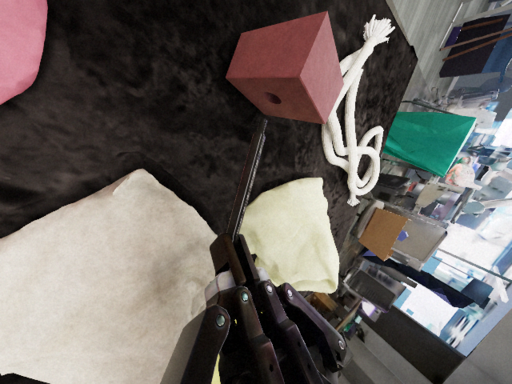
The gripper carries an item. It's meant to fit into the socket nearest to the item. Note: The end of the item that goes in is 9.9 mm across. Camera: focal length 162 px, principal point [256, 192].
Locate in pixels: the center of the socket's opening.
[272, 98]
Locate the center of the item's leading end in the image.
[263, 120]
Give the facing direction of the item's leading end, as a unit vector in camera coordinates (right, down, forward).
[0.26, -0.96, 0.01]
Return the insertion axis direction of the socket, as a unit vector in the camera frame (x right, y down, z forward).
[0.39, -0.91, -0.15]
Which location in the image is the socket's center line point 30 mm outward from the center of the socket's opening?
[256, 135]
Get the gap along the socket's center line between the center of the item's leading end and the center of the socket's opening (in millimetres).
17.2 mm
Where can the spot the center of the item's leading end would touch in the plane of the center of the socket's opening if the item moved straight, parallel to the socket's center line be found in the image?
[272, 98]
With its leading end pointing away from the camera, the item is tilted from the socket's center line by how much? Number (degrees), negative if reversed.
10
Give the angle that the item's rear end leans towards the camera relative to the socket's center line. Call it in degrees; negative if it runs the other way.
10
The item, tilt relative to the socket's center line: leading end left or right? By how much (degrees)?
left, 7°
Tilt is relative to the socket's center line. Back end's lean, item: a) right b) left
a
